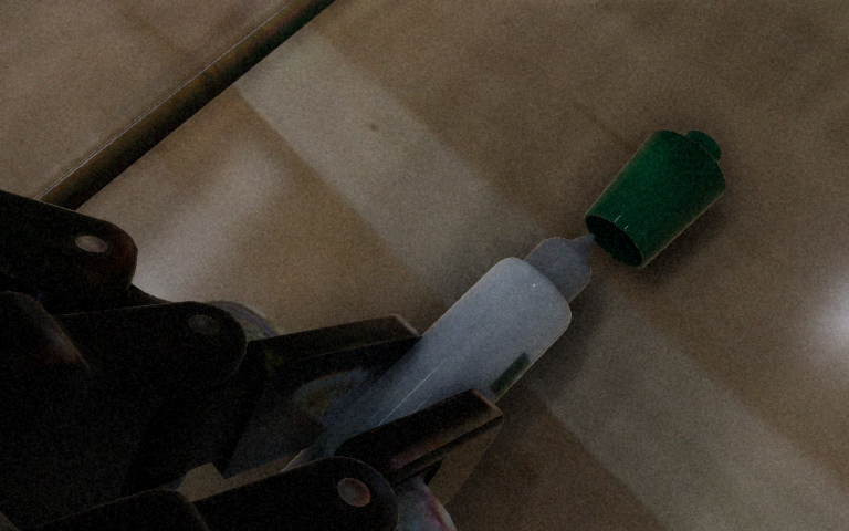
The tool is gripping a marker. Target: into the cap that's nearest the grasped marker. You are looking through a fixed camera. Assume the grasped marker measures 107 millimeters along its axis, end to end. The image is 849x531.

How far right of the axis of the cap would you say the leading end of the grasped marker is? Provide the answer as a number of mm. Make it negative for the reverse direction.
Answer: -3.6
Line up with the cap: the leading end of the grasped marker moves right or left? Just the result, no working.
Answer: right
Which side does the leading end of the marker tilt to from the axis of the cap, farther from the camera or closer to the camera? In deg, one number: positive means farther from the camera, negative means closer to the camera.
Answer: 4
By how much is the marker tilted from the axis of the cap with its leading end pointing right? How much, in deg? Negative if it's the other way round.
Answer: 1
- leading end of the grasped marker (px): (592, 235)
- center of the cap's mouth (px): (613, 240)
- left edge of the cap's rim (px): (586, 216)
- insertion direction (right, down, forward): [0.70, -0.70, 0.15]
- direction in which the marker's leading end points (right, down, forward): [0.71, -0.67, 0.21]
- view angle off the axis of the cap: 69 deg
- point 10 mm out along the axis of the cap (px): (578, 277)
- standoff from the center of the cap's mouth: 2.6 mm
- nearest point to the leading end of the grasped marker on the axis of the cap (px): (604, 250)
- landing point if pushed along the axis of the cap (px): (601, 225)
